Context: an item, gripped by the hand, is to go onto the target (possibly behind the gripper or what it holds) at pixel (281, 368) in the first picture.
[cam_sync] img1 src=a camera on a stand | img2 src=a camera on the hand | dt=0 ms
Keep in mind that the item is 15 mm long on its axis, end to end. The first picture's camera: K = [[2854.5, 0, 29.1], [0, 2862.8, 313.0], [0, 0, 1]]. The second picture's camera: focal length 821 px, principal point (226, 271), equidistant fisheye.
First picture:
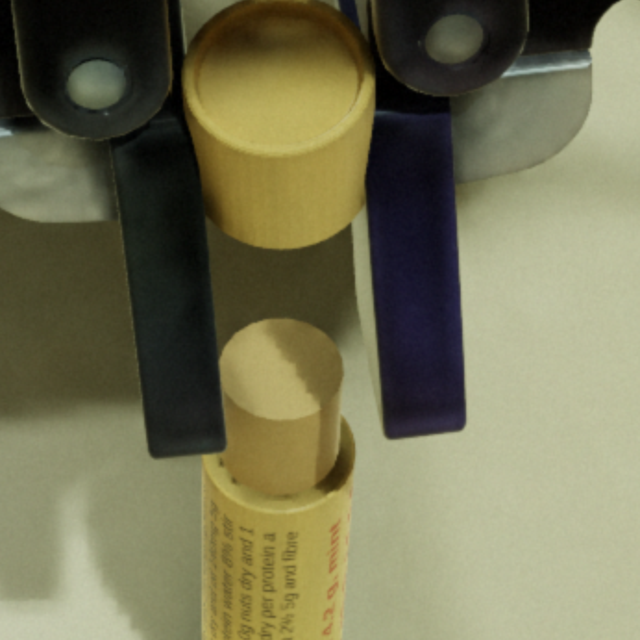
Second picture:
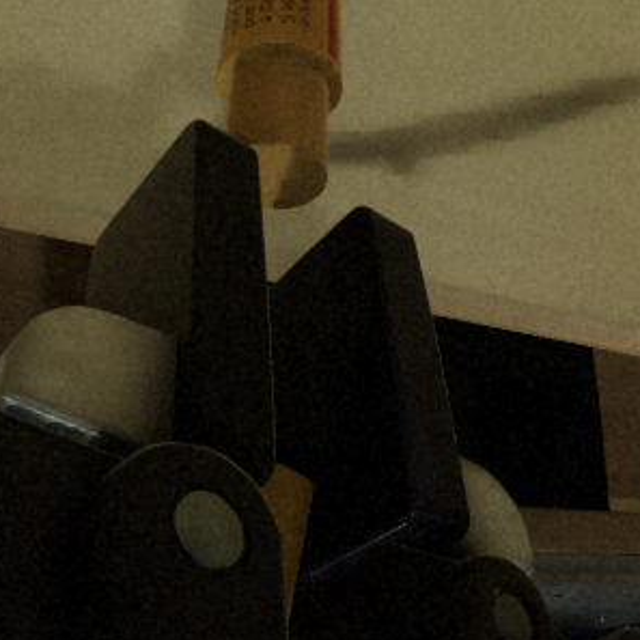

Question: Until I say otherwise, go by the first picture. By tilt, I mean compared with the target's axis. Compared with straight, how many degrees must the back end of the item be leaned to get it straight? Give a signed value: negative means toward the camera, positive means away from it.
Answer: +8°
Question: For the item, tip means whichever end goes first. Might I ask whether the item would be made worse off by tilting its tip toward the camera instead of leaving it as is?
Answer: No
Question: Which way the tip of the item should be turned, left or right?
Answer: It should be turned to the left.
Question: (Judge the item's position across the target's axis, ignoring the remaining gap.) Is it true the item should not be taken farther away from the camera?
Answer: No
